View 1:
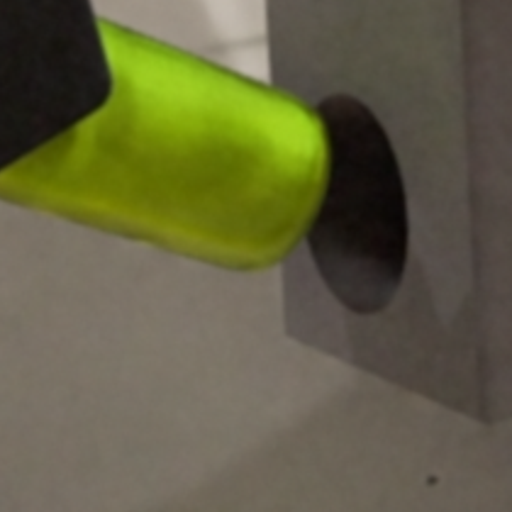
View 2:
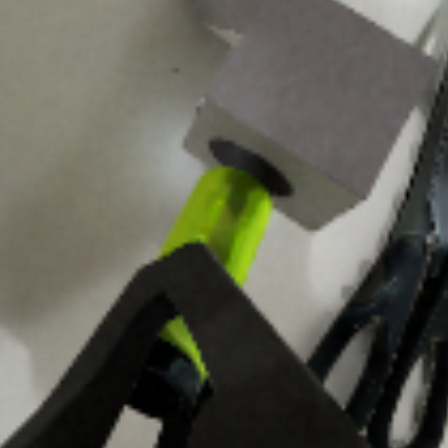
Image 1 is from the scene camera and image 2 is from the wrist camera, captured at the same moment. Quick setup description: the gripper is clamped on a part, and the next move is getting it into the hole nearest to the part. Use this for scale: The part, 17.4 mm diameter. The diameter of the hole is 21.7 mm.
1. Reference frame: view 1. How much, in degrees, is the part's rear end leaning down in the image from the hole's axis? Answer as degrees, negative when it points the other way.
-24
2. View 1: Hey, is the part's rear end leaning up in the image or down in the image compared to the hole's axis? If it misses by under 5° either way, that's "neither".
Up
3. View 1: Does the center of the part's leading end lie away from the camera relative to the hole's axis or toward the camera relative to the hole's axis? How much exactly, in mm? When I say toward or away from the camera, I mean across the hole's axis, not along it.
Toward, 0.6 mm
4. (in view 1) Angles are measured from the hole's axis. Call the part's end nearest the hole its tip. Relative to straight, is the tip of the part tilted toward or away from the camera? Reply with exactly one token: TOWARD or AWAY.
AWAY
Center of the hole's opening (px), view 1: [349, 204]
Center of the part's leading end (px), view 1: [280, 188]
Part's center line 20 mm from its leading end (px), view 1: [93, 122]
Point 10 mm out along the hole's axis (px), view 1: [256, 219]
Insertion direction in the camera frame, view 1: [0.83, -0.10, 0.55]
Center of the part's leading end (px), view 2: [236, 193]
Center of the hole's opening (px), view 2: [250, 168]
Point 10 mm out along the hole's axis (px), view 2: [227, 206]
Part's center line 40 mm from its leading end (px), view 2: [163, 349]
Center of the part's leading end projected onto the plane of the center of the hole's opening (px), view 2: [252, 165]
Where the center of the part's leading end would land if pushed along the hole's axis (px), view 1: [349, 178]
